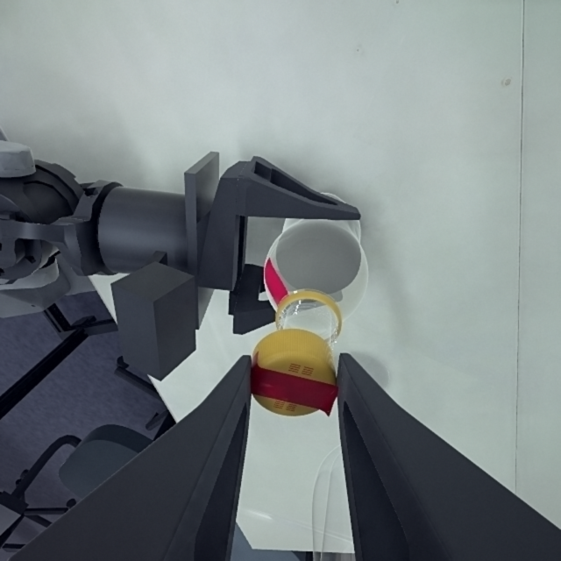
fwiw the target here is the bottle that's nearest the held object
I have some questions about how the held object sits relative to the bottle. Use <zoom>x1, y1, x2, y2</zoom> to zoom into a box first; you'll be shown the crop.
<zoom>210, 220, 400, 410</zoom>
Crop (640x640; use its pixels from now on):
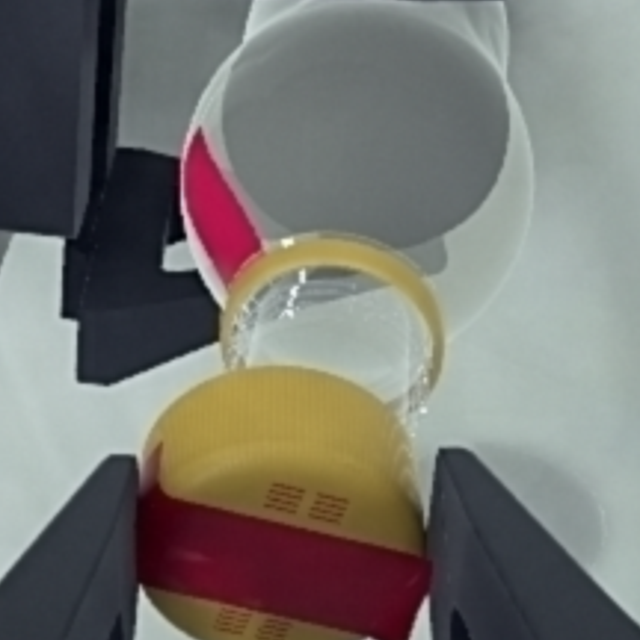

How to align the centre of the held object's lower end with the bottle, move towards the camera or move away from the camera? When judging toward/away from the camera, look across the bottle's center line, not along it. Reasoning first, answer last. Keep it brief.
Leading end at [277, 476], bottle at [322, 404]
Gap along the axis ≈ 23.4 mm
Pushed straight on, it lands at [303, 348]
Its miss has a component of 51.8 px towards the camera
Scale that way ≈ 6.21 px/mm
Offset = 51.8 / 6.21 = 8.3 mm
Final answer: Away

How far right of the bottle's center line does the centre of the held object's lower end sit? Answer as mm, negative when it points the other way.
-3.6

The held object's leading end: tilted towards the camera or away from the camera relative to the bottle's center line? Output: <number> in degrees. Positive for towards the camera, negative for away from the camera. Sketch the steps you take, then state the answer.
If it were straight, the held object would be seen about 43° from end-on
It's seen about 42° from end-on
Its tail end leans 43 - 42 = 1° towards the camera, so its leading end points away from the camera
Final answer: -1
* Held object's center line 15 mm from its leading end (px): [278, 583]
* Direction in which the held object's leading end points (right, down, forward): [0.02, -0.48, 0.88]
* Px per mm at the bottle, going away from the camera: 6.0
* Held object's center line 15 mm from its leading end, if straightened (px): [256, 583]
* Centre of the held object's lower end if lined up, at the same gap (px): [300, 537]
